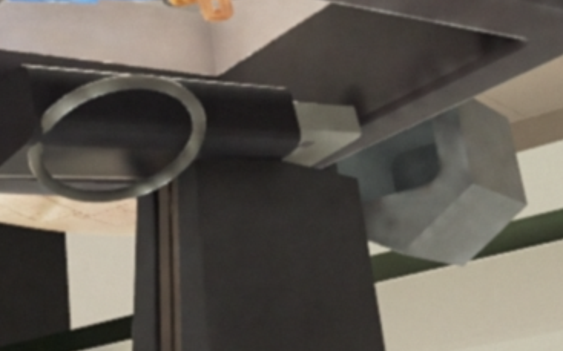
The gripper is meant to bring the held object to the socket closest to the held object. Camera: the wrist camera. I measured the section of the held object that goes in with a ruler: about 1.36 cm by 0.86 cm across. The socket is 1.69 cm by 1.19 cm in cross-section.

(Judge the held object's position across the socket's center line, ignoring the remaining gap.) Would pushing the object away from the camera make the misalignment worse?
No
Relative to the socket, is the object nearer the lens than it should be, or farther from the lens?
Nearer
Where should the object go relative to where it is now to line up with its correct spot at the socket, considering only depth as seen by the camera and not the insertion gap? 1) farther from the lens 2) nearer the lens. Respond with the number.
1
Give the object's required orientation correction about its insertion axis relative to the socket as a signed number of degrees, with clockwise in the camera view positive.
6°
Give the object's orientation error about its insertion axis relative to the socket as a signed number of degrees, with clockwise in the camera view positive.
-6°
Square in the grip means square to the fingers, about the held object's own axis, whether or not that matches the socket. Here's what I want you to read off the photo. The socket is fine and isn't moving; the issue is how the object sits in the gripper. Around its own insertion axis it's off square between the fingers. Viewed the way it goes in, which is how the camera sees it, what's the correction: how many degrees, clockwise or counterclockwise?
2 degrees clockwise
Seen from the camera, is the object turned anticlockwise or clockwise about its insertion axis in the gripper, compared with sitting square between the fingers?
Anticlockwise
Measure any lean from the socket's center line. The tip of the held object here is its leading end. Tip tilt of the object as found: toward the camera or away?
As found, the tip is tilted 15° toward the camera.
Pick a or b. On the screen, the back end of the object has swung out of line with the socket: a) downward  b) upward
a
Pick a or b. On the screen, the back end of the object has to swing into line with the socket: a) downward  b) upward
b
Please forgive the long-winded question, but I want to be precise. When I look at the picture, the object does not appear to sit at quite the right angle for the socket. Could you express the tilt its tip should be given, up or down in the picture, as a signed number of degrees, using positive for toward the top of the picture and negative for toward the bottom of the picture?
-13°
